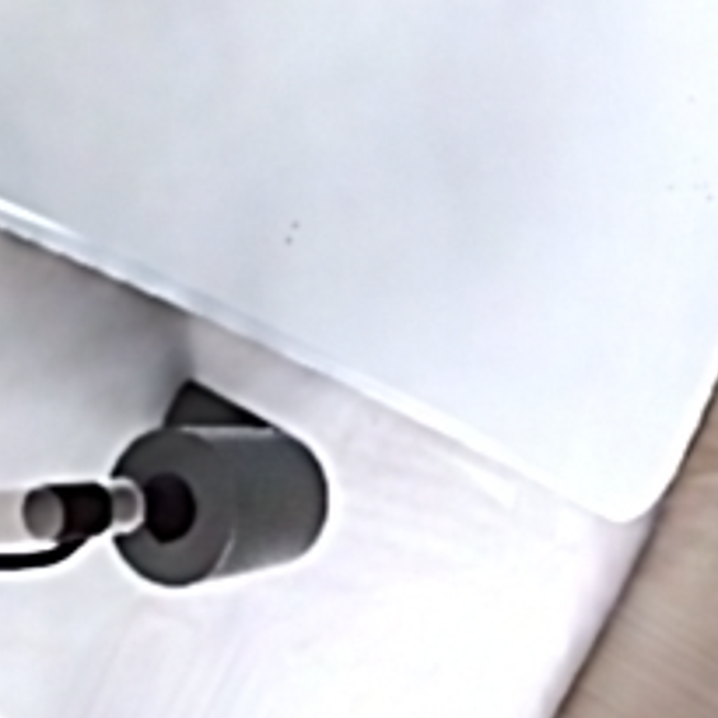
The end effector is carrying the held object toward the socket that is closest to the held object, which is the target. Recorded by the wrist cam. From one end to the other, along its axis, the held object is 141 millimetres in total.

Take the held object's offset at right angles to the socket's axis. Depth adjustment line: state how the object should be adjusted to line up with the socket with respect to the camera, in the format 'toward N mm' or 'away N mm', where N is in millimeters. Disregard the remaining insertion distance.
toward 2.6 mm
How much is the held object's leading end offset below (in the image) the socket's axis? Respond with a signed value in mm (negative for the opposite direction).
-1.6
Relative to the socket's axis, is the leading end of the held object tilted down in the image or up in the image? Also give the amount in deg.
0°
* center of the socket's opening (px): [166, 508]
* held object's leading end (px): [154, 502]
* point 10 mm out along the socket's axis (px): [137, 511]
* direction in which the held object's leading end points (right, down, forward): [0.60, -0.04, 0.80]
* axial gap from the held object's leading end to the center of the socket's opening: 0.5 mm
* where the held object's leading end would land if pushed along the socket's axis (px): [155, 502]
